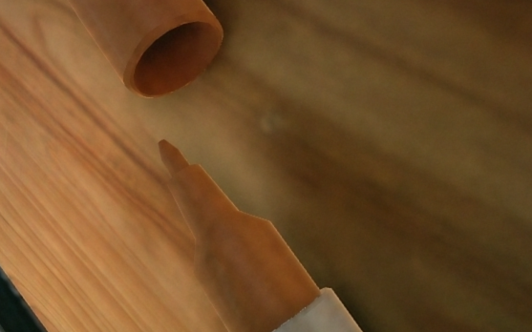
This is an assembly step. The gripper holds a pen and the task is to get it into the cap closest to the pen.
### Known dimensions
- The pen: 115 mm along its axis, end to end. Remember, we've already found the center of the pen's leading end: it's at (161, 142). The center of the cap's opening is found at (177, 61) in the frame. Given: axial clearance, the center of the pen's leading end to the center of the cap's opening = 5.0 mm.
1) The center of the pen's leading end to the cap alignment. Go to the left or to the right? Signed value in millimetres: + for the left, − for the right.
-6.8
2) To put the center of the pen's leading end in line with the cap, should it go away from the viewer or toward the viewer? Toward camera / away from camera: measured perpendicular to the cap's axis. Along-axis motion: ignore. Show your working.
Leading end at (161, 142), cap at (177, 61)
Gap along the axis ≈ 5.0 mm
Pushed straight in, it lands at (139, 109)
Its miss has a component of 18.3 px away from the viewer
Scale that way ≈ 4.53 px/mm
Offset = 18.3 / 4.53 = 4.0 mm
Final answer: Toward
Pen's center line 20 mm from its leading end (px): (258, 287)
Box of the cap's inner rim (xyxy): [133, 21, 218, 95]
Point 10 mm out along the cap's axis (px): (228, 130)
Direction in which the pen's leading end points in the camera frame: [-0.56, -0.80, 0.23]
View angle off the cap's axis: 59 degrees
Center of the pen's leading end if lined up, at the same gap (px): (202, 95)
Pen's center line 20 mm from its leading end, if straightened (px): (259, 286)
